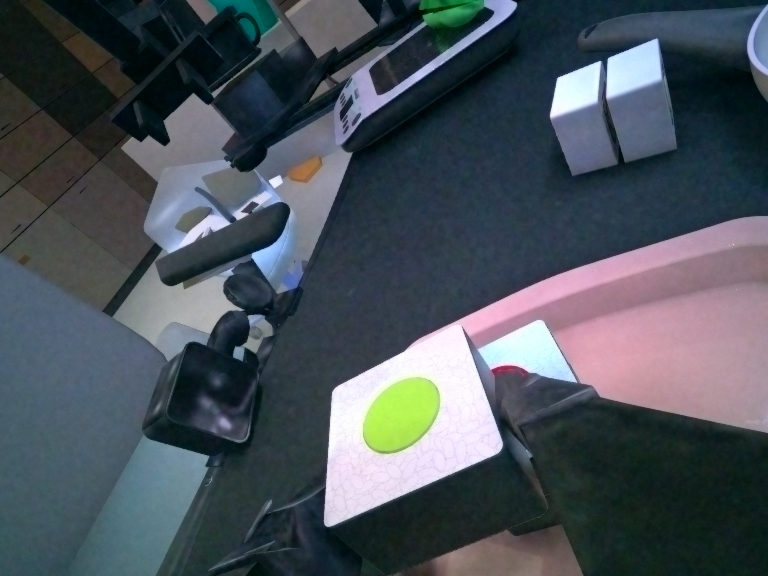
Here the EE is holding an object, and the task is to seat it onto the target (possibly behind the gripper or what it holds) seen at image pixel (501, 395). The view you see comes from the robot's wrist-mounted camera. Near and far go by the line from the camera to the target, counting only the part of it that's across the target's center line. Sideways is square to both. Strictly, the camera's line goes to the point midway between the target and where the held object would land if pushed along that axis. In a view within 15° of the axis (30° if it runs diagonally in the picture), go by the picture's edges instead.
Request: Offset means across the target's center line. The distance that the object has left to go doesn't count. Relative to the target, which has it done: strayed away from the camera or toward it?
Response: toward
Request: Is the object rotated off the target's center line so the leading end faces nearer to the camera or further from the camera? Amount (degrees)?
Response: Nearer, 7°
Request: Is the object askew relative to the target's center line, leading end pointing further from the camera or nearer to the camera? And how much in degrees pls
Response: Nearer, 7°
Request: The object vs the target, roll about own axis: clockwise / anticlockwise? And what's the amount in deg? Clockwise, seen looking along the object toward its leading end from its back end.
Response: Anticlockwise, 2°
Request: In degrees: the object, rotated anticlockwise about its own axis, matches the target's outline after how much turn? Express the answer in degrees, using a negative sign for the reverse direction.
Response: -2
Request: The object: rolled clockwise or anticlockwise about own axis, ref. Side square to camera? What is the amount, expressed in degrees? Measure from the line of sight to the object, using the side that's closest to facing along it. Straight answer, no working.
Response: Clockwise, 24°
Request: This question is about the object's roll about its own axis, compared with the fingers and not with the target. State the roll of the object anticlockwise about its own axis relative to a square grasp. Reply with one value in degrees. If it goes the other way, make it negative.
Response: 1
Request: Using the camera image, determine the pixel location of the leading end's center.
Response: (447, 467)
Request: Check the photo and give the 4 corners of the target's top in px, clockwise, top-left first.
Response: (428, 371), (542, 315), (605, 428), (454, 488)
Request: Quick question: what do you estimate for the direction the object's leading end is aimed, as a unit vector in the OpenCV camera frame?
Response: [0.53, 0.72, 0.45]
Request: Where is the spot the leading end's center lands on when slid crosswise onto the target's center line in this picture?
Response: (487, 377)
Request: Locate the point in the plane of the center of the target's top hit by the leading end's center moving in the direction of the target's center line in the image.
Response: (465, 483)
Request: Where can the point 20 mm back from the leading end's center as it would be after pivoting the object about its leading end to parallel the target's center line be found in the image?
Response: (402, 428)
